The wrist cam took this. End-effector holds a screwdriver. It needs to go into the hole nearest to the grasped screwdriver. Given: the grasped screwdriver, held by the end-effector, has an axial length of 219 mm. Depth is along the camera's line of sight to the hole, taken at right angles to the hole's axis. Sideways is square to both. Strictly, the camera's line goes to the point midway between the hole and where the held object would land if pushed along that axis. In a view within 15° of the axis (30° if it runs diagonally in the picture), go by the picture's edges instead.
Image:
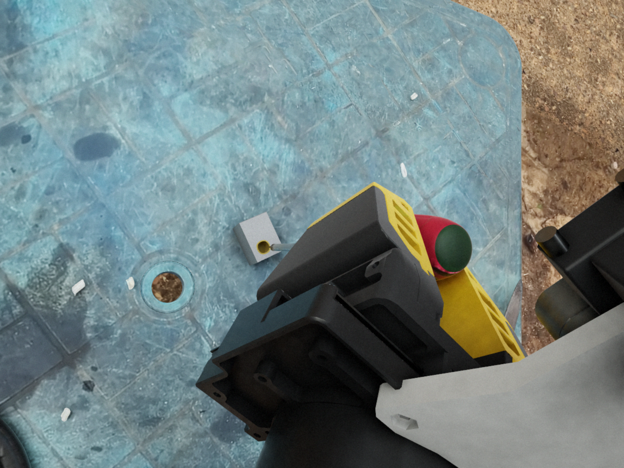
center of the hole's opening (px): (263, 247)
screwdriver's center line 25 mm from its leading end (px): (280, 247)
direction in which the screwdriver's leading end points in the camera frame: [-0.40, 0.03, 0.92]
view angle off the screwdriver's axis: 18.3°
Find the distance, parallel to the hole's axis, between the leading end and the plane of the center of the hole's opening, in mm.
Unclear at this size: about 0 to 33 mm. A closer look would help.
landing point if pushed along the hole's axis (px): (266, 249)
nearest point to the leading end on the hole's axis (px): (268, 244)
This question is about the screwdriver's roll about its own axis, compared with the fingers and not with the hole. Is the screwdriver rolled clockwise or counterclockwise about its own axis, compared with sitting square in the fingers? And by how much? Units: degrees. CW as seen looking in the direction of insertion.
Hard to tell from this view: probably between 38.0° clockwise and 1.0° clockwise. I'd look again from closer, or from another side.
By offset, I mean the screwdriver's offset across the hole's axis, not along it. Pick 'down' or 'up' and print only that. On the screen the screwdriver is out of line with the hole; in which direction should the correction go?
up
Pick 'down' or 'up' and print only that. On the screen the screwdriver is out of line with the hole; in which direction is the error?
down
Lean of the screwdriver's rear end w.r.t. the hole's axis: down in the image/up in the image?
down
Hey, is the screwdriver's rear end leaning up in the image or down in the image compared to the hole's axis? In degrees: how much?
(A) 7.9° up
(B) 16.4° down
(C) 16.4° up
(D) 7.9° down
D
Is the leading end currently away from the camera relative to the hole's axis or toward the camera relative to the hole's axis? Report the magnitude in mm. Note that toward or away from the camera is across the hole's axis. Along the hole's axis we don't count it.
1 mm away
